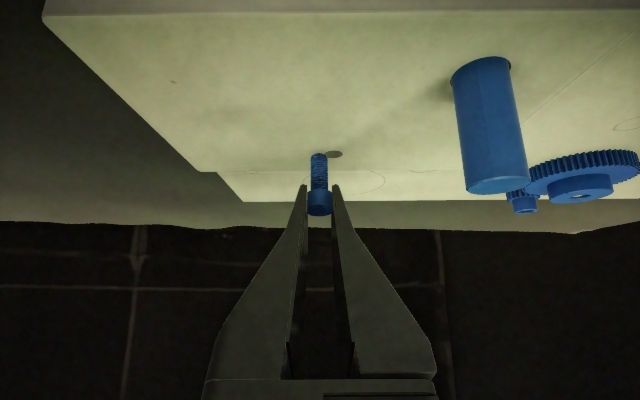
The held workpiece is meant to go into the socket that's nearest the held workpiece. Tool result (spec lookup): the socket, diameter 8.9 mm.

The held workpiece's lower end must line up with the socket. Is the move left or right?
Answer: right
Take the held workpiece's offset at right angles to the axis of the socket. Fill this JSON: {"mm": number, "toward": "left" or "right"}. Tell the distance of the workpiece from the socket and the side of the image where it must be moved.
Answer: {"mm": 7, "toward": "right"}
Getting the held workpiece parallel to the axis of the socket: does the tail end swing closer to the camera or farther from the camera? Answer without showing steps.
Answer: farther
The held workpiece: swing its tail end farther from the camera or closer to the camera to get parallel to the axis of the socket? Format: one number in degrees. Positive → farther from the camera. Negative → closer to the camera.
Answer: 11.6
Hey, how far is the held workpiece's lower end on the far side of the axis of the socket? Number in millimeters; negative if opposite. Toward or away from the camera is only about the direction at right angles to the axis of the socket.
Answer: -1
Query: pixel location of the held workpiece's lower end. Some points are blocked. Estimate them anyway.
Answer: (319, 158)
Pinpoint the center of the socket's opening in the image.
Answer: (333, 154)
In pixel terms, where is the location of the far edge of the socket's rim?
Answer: (333, 158)
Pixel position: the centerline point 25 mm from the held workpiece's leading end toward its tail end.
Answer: (319, 204)
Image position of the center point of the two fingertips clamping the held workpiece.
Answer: (320, 194)
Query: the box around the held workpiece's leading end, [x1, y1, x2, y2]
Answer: [310, 152, 327, 162]
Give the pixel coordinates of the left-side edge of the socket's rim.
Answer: (324, 154)
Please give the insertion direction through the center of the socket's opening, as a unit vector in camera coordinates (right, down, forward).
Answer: [-0.01, -0.96, 0.27]
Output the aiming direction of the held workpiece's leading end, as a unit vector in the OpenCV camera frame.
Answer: [-0.02, -0.89, 0.46]
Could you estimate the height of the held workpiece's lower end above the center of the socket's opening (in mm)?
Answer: 2 mm
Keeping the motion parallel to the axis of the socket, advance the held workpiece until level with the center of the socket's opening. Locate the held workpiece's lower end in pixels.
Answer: (319, 153)
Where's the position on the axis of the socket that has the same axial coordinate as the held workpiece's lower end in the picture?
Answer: (333, 158)
